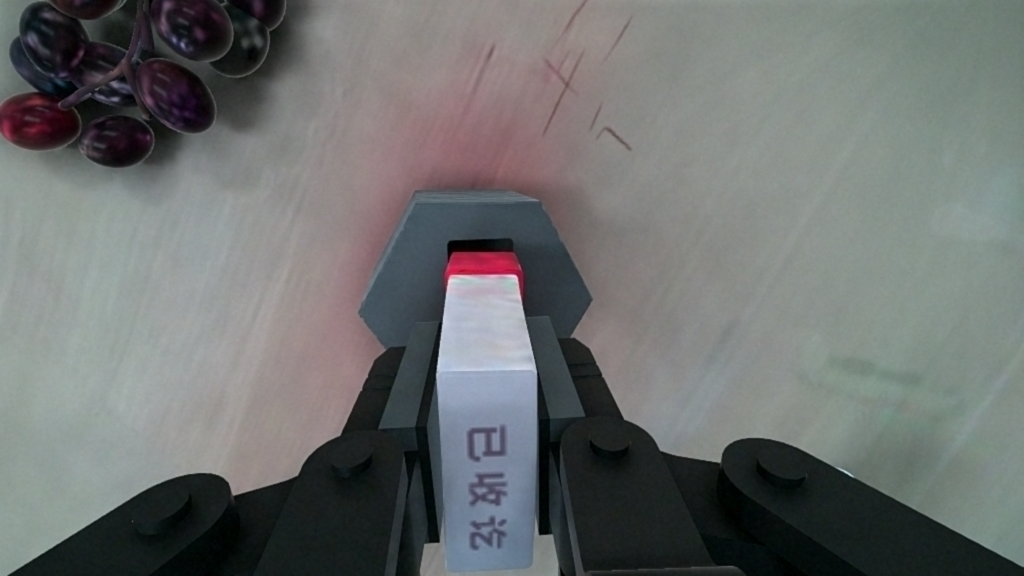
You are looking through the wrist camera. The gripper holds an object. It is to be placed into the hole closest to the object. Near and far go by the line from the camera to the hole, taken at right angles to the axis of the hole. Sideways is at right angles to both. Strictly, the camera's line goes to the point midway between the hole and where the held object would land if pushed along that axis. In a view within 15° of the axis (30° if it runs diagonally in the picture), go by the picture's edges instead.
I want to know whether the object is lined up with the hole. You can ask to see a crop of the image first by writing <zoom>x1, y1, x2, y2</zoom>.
<zoom>330, 236, 670, 576</zoom>
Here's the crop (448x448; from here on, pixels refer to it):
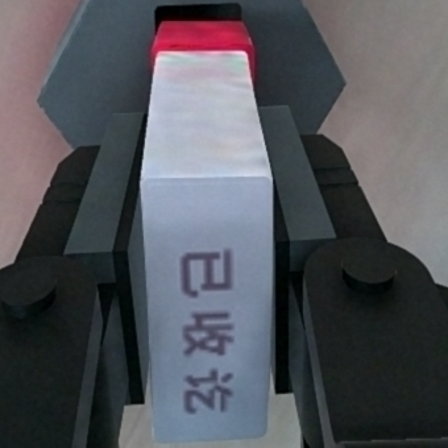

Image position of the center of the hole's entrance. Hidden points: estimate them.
[200, 93]

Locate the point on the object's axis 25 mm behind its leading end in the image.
[204, 158]

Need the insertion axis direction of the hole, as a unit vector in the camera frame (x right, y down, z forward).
[-0.20, -0.27, 0.94]

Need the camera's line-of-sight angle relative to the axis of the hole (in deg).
20 deg

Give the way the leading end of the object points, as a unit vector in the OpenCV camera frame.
[-0.07, -0.27, 0.96]

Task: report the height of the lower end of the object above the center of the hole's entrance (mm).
5.0 mm

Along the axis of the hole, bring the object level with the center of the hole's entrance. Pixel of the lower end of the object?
[199, 101]

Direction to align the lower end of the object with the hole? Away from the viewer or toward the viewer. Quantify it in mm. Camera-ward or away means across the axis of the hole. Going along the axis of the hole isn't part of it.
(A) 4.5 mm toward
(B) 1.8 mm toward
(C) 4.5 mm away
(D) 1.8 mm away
B

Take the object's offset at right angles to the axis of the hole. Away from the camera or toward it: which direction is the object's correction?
Toward the camera.

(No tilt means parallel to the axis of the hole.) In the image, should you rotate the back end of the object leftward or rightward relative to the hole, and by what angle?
Rightward, 7°

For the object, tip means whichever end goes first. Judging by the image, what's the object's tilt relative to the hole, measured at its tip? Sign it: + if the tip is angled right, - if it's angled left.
7°

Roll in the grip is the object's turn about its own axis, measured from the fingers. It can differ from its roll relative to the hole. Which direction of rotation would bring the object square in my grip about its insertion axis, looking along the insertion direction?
Counterclockwise

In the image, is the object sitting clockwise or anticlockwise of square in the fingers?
clockwise

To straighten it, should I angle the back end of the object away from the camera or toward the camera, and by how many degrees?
Away from the camera, 3 degrees

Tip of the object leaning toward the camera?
No
